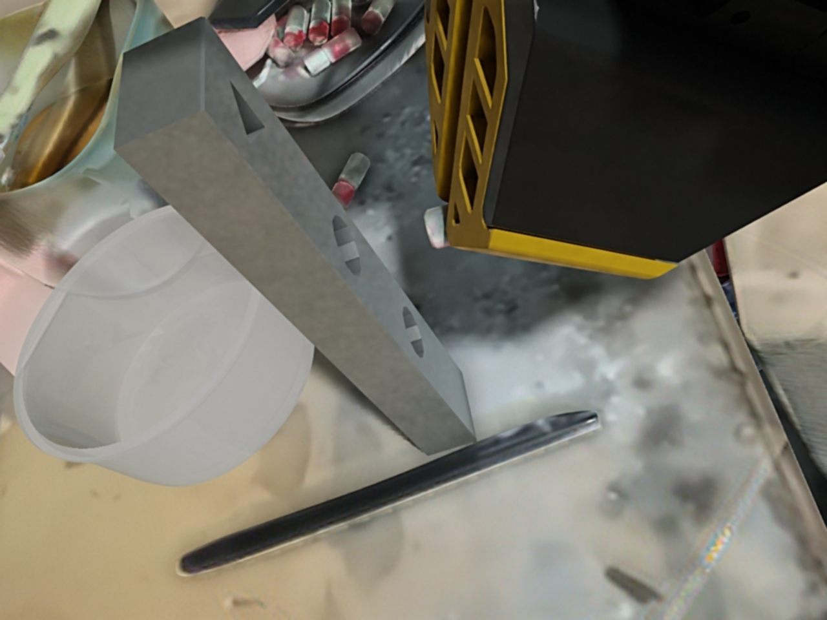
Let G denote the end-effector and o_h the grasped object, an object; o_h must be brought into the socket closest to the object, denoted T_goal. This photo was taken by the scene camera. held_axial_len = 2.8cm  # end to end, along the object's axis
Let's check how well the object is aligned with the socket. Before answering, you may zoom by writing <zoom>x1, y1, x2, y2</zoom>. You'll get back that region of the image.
<zoom>250, 140, 450, 340</zoom>
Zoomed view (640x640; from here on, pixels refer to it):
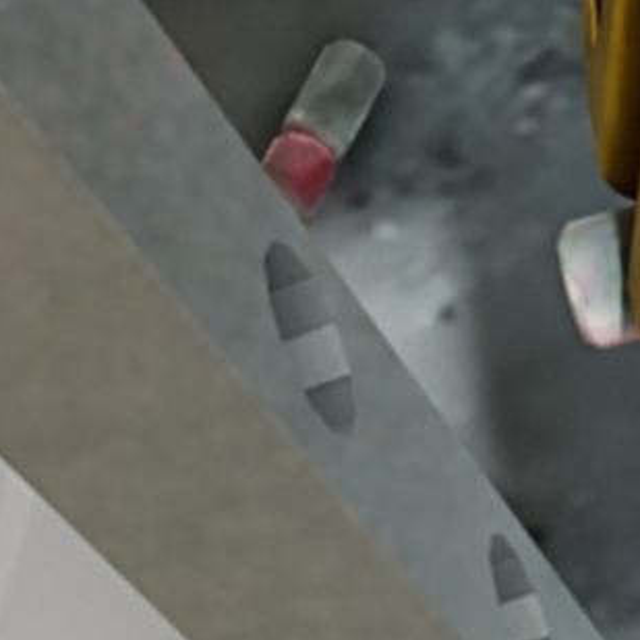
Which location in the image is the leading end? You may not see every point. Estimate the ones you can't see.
[570, 290]
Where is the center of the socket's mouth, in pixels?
[311, 338]
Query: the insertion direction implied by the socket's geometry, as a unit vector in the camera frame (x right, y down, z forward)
[-0.92, 0.32, 0.21]
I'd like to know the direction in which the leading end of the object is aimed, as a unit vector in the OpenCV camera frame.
[-0.96, 0.25, 0.11]
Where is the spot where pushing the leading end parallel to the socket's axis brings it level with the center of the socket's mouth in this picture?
[305, 388]
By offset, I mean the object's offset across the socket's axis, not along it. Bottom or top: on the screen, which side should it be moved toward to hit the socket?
top
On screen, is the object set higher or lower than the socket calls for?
lower
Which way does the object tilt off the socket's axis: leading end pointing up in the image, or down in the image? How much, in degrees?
up, 5 degrees
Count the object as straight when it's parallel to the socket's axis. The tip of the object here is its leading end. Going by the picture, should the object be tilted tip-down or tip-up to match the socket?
tip-down
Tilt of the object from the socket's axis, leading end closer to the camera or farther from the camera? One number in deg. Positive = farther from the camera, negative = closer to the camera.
-6
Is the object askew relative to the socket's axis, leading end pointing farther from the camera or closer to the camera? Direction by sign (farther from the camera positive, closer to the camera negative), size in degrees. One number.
-6
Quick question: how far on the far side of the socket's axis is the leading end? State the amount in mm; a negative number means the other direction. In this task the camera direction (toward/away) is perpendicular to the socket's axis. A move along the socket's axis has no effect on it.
-6
